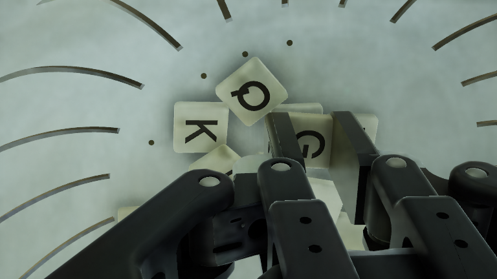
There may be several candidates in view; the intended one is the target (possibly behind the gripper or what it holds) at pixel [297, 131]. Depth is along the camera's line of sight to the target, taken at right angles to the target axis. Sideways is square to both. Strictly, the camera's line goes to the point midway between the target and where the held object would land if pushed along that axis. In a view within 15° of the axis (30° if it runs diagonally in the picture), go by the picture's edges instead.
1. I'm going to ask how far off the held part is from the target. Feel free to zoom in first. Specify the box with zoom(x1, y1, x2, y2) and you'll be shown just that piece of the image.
zoom(250, 70, 380, 200)
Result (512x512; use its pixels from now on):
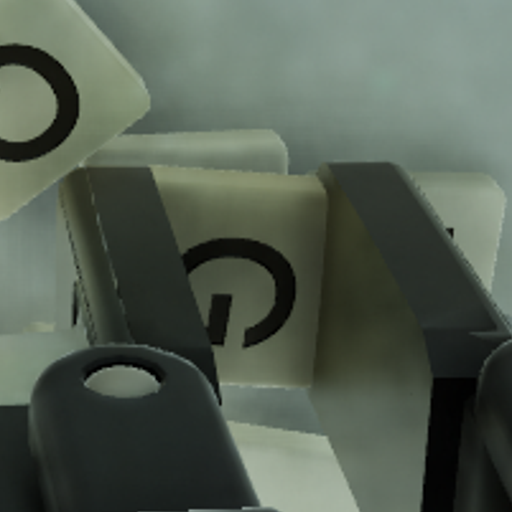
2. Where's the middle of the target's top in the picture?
(185, 244)
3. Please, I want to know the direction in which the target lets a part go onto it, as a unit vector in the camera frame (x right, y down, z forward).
[-0.09, -0.43, 0.90]
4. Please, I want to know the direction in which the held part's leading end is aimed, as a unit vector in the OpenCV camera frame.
[-0.07, -0.44, 0.90]
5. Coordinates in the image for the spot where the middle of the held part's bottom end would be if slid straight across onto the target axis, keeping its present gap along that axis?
(206, 293)
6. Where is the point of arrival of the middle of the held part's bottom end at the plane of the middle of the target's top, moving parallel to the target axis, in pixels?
(199, 219)
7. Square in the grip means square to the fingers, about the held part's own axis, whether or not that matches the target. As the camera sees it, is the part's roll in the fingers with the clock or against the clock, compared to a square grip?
with the clock
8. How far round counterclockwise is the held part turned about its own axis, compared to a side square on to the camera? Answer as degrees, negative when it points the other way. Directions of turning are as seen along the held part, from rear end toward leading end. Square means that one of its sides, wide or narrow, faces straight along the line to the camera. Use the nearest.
-28
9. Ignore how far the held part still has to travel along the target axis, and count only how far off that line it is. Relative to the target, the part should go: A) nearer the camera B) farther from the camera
B
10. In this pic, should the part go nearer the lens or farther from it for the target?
Farther
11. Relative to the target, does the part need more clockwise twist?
No.
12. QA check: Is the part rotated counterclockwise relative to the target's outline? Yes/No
No
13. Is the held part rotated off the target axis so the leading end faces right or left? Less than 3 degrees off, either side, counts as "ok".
ok
